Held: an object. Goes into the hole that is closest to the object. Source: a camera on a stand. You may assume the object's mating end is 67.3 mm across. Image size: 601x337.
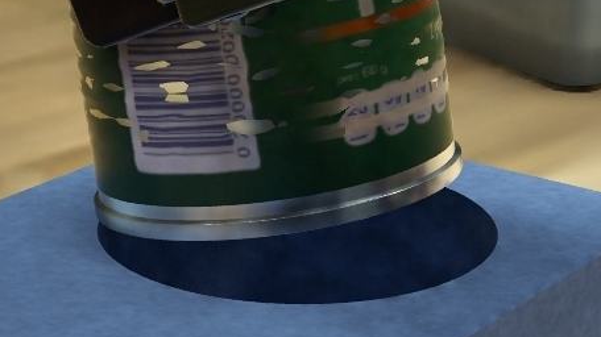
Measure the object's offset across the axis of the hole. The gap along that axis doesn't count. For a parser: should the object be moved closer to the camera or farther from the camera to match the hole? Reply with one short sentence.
It should be moved closer to the camera.
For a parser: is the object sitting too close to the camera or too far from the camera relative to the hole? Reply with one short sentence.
It is too far from the camera.
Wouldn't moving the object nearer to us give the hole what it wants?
Yes
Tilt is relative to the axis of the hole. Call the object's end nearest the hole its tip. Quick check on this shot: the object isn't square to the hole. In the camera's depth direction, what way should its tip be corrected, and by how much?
Away from the camera, 5°
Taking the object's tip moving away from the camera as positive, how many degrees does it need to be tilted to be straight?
5°
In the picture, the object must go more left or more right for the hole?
More right
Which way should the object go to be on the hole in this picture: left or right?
right
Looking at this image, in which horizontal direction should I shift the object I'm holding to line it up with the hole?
To the right.
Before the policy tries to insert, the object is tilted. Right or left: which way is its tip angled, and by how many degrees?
Right, 8 degrees
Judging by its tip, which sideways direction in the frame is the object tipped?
Right
